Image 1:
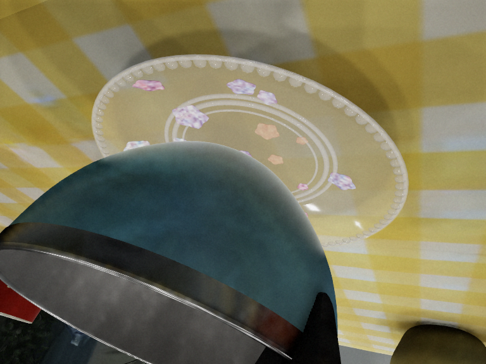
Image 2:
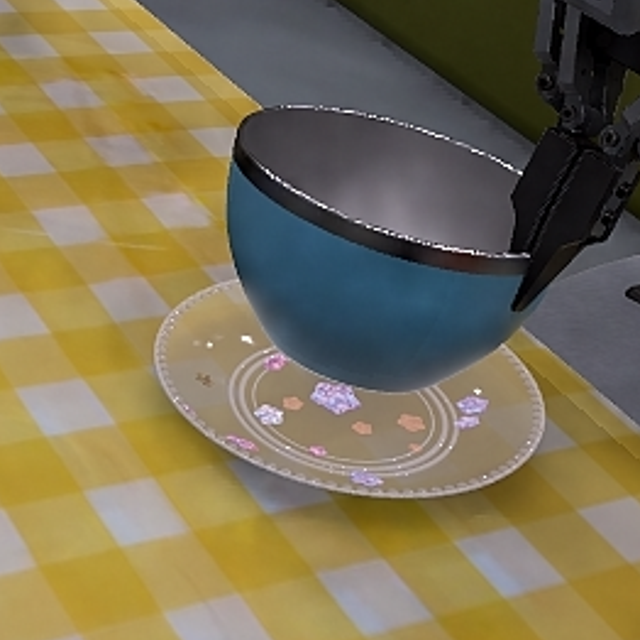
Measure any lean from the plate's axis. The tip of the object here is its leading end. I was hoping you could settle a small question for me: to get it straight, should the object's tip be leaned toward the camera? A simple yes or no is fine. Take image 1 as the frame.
Yes
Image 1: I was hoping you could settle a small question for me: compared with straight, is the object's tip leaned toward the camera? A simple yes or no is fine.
No
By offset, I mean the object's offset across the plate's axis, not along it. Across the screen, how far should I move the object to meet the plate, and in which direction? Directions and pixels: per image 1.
6.4 mm to the right
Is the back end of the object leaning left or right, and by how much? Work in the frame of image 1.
Left, 6°
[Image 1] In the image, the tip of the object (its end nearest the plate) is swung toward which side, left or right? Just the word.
right
